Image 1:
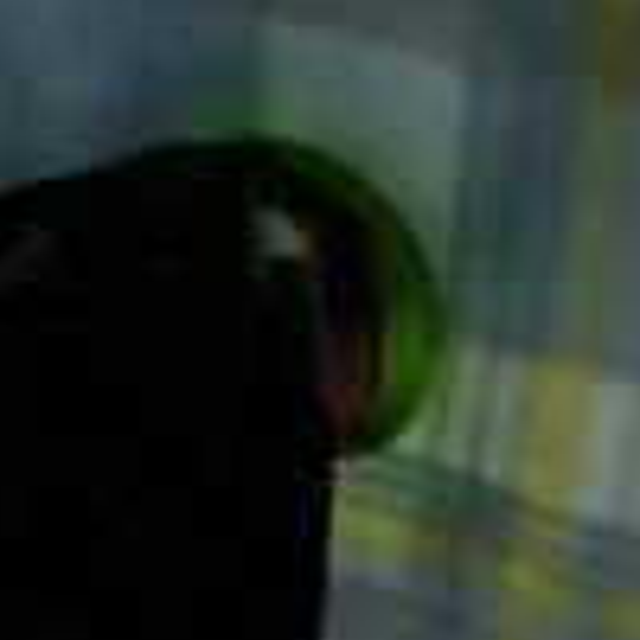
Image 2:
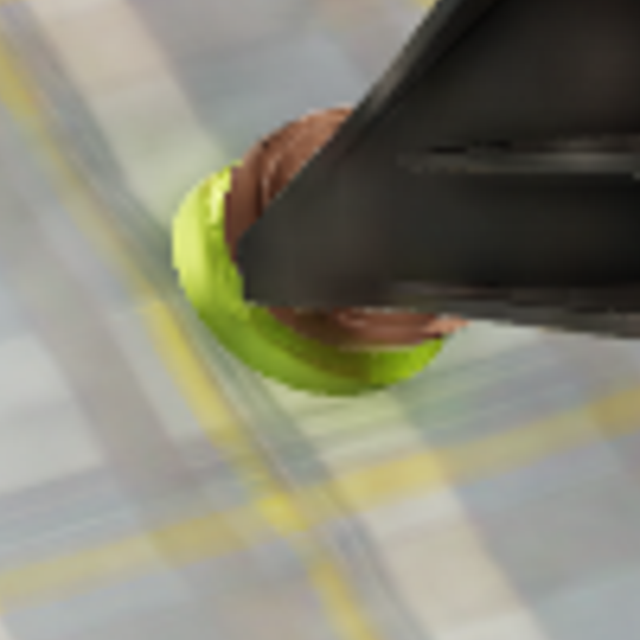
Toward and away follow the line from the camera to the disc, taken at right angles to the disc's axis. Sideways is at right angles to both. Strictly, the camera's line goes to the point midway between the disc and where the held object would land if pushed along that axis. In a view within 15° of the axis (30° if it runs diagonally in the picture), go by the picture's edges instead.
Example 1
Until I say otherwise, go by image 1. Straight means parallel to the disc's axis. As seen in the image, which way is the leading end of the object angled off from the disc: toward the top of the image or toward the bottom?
top
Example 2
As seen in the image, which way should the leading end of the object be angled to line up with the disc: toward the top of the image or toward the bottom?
bottom
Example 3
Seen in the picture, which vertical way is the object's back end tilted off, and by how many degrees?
Down, 7°
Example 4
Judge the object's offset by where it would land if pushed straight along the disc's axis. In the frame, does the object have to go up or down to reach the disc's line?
It has to go down in the frame.
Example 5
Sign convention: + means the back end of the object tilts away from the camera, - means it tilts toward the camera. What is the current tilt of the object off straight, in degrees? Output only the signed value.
-5
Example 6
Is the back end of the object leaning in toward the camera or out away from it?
toward
